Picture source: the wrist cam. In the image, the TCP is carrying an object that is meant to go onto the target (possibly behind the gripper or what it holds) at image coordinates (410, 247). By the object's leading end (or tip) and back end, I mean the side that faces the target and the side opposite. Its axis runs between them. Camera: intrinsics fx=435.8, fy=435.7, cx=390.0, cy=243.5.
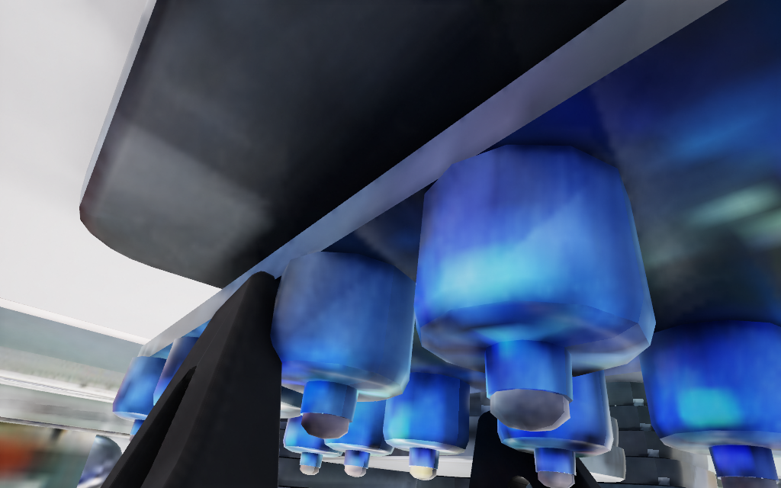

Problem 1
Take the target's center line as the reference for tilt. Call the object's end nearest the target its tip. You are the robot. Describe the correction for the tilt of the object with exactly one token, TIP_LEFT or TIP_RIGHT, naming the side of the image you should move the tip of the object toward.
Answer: TIP_LEFT

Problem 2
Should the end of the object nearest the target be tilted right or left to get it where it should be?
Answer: left

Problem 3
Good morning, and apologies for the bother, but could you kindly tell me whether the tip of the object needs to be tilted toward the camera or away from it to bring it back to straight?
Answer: Toward

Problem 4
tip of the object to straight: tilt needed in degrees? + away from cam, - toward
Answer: -2°

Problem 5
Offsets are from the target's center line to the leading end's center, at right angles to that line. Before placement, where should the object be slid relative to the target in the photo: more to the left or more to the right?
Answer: It should be slid more to the left.
